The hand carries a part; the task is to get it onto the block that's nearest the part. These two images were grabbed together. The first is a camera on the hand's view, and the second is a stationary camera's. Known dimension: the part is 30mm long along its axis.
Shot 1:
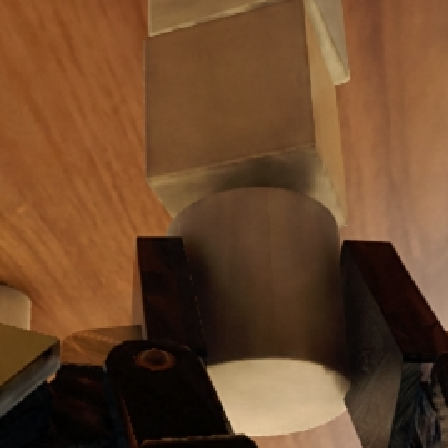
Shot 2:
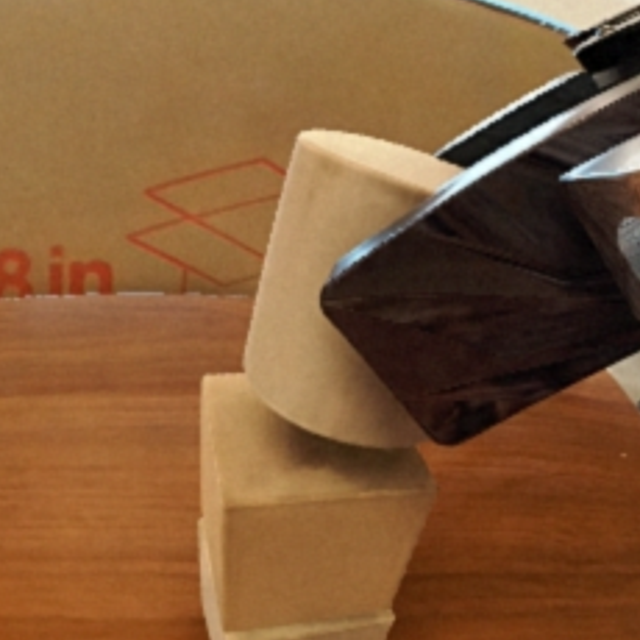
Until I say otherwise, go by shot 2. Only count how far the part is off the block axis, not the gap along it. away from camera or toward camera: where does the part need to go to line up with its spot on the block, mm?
toward camera, 0.8 mm

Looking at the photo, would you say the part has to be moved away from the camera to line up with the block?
No

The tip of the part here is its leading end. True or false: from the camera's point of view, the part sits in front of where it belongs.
False

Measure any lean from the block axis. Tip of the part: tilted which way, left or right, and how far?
6° to the left

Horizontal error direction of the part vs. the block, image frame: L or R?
R
